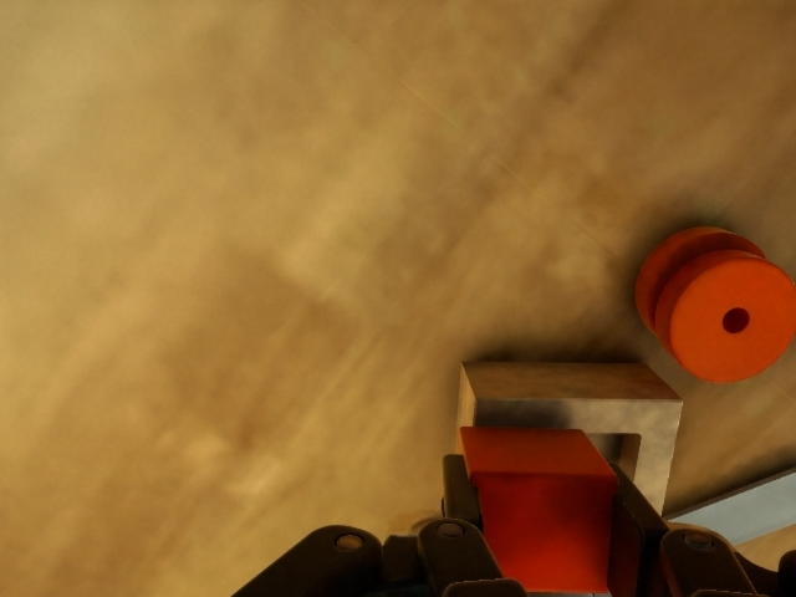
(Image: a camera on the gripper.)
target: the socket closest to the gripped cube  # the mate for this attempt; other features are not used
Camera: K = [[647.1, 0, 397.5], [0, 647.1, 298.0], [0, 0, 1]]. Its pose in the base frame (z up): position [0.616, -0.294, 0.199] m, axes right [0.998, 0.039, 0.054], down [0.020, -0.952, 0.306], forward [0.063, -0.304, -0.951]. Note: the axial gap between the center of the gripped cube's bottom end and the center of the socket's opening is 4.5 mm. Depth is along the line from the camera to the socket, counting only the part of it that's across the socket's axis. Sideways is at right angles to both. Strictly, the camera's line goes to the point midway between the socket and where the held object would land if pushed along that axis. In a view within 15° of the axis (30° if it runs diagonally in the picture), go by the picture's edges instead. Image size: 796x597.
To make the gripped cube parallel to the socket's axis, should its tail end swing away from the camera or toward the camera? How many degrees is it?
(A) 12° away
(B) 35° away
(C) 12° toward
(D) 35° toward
A

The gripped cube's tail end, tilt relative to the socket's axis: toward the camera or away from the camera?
toward

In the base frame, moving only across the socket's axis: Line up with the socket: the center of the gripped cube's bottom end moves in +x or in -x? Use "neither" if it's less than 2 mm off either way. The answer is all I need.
+x

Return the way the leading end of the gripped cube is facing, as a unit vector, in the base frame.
[0.09, -0.18, -0.98]

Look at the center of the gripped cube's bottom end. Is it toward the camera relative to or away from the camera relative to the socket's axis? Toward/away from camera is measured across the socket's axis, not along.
toward

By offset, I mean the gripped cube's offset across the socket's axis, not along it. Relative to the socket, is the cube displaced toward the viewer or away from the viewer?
Toward the viewer

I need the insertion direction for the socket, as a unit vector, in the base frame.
[0.00, 0.00, -1.00]

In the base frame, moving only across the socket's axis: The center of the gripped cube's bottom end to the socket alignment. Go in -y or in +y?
-y

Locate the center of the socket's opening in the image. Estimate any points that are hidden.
(565, 486)

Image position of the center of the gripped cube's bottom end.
(518, 476)

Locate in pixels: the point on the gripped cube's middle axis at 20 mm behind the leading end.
(531, 510)

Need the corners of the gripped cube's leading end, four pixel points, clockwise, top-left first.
(459, 424), (583, 427), (577, 528), (455, 524)

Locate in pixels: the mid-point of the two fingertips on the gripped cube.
(526, 493)

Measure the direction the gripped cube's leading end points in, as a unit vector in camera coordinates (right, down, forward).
[0.03, -0.13, 0.99]

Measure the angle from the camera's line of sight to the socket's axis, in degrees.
38

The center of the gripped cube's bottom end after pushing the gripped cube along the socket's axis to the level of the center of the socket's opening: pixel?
(514, 467)

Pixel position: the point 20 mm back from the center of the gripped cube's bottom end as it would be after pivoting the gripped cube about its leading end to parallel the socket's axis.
(537, 523)

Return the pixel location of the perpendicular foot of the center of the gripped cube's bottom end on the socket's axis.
(570, 496)

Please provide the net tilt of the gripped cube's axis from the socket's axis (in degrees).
12
